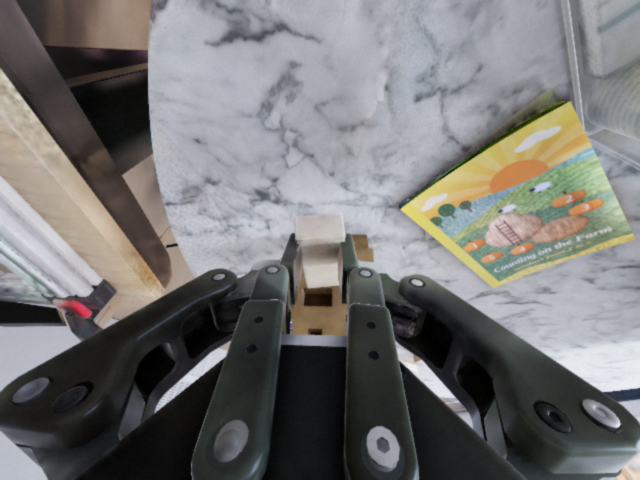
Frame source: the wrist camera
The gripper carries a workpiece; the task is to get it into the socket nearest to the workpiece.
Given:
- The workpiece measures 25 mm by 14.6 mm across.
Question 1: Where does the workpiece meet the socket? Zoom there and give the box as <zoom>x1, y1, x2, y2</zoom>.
<zoom>250, 200, 390, 340</zoom>
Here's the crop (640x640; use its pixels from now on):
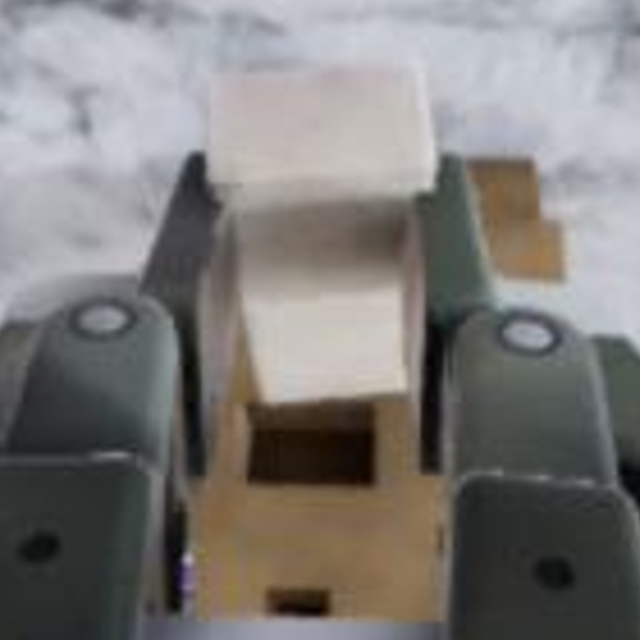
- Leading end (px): (332, 357)
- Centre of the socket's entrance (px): (305, 442)
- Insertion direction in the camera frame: [0.06, 0.49, 0.87]
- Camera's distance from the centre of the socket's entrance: 20.4 cm
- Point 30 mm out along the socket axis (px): (290, 390)
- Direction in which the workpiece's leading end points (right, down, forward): [0.03, 0.49, 0.87]
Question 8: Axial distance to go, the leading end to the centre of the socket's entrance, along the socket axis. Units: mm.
Can't tell exactly from this far: probably 13 to 34 mm. A closer look would settle it.
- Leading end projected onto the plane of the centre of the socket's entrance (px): (338, 396)
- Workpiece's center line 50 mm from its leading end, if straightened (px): (311, 225)
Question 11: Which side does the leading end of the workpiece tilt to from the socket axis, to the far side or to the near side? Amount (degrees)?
0°
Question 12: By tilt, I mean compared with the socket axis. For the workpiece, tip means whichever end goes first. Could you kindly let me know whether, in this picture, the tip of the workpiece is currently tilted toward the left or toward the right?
The tip is tilted toward the left.
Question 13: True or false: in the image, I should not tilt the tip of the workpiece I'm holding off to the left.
True
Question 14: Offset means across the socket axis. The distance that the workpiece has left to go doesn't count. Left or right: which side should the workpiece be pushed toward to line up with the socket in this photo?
left
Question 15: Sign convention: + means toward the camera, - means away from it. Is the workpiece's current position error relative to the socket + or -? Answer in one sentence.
The error is -.
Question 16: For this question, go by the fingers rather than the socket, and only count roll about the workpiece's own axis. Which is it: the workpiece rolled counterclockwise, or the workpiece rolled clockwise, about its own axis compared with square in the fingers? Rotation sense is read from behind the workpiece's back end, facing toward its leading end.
Counterclockwise
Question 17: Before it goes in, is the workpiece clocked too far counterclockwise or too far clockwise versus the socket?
counterclockwise
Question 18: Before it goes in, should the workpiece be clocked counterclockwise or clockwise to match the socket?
clockwise
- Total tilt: 2°
